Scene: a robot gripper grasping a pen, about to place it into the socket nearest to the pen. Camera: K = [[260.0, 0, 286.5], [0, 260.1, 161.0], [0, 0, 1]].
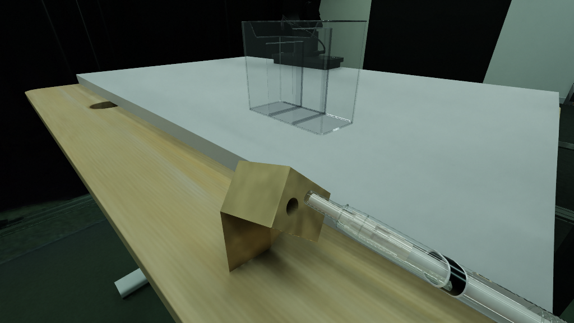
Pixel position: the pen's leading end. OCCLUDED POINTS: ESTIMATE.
(306, 195)

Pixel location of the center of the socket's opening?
(292, 207)

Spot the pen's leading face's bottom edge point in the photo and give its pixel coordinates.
(303, 202)

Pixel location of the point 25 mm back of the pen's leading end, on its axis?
(360, 225)

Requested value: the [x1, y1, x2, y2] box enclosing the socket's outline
[286, 197, 298, 216]

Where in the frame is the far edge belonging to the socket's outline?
(298, 208)

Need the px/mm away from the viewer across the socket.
1.4

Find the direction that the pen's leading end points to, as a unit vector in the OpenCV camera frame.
[-0.82, -0.42, 0.39]

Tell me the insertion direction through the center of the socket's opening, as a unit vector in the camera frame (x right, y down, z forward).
[-0.77, -0.08, 0.63]

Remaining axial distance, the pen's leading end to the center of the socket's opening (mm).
3 mm

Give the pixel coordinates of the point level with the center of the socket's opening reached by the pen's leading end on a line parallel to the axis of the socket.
(301, 194)

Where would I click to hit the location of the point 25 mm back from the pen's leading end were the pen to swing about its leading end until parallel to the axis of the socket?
(361, 206)

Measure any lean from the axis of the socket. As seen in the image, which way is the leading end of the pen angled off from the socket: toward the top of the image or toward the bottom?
top

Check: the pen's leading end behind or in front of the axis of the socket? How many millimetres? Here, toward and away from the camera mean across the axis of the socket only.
Behind, 5 mm

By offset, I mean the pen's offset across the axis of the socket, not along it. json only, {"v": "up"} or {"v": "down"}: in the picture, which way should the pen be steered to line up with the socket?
{"v": "down"}

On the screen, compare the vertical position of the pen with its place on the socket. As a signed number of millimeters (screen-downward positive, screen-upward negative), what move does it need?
+6 mm

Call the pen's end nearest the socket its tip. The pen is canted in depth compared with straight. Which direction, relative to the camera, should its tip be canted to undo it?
Away from the camera

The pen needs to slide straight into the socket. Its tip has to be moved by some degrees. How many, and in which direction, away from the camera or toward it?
18 degrees, away from the camera.
